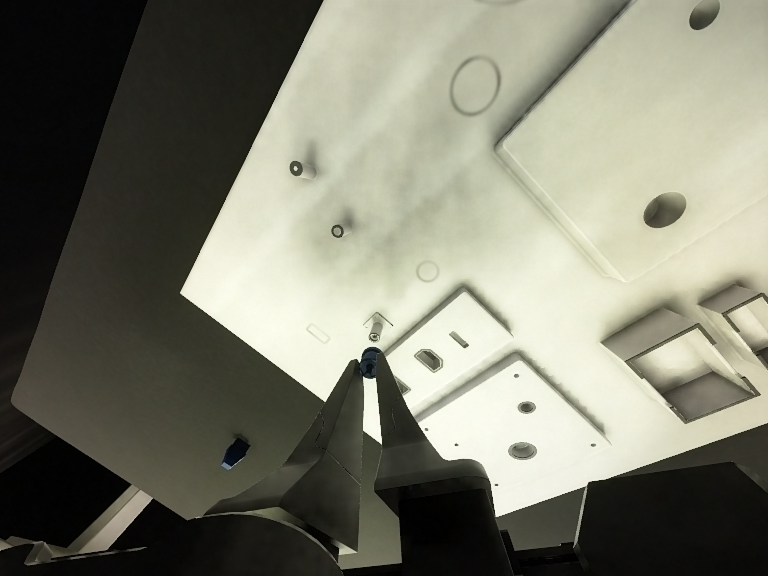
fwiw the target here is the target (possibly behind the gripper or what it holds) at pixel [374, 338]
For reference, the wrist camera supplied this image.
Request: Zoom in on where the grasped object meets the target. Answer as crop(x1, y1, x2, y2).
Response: crop(310, 320, 410, 420)
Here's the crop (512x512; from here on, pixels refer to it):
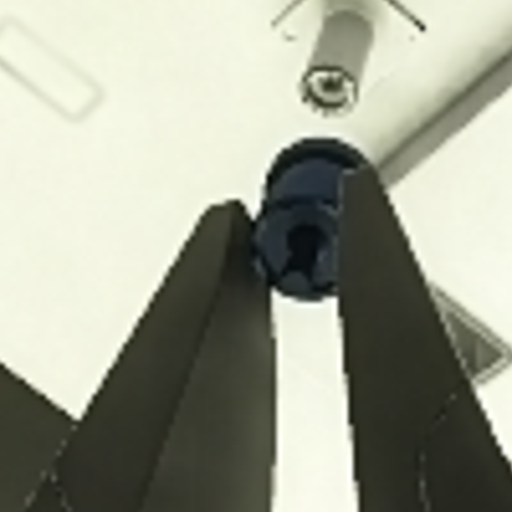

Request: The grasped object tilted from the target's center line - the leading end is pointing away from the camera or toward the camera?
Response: away

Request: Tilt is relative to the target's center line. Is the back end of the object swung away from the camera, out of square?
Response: No

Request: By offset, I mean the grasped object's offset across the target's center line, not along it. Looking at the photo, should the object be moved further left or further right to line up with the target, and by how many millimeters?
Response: Further left, 3.1 mm

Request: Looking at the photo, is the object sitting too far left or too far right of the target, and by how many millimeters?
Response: Too far right, 3.1 mm

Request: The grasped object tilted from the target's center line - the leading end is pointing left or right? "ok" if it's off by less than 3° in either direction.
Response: ok

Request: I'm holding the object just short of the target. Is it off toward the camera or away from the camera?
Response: It's off away from the camera.
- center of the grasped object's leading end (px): (323, 188)
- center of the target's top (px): (328, 92)
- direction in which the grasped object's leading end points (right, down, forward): [0.09, -0.17, 0.98]
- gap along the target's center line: 17.1 mm
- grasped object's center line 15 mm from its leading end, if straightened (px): (297, 273)
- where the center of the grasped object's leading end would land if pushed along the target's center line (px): (346, 108)
